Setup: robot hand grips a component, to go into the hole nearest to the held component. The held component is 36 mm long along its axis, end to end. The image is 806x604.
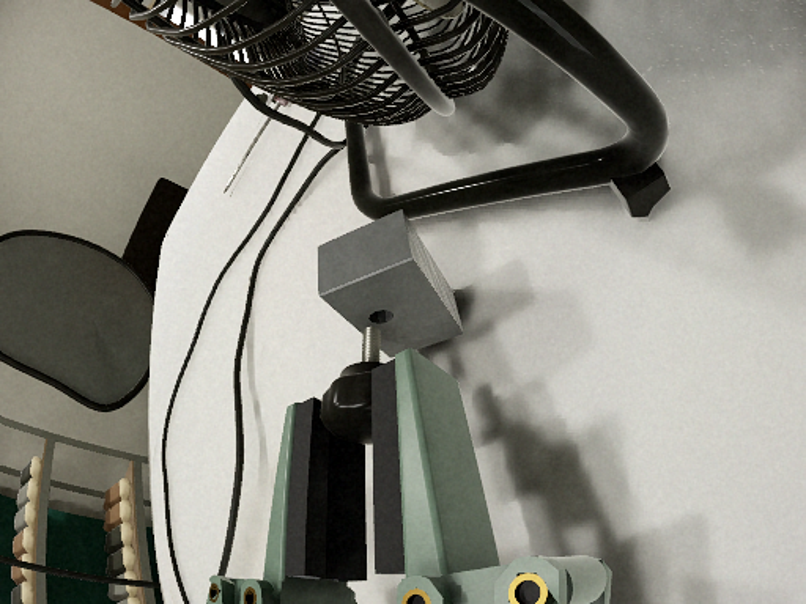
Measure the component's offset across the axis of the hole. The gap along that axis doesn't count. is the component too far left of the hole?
yes
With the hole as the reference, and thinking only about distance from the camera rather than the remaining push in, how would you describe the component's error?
Further from the camera than the target
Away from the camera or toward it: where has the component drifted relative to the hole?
Away from it
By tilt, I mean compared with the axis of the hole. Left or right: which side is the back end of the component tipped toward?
Left
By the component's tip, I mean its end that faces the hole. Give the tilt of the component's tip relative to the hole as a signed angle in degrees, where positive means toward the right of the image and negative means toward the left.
+6°
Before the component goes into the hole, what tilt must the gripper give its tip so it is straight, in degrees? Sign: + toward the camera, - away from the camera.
+8°
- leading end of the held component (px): [371, 332]
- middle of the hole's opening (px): [381, 316]
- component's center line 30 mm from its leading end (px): [369, 417]
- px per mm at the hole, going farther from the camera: 1.7
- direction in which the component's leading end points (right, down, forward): [-0.03, -0.73, 0.68]
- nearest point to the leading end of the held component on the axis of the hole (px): [381, 321]
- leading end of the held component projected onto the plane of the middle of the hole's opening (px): [371, 328]
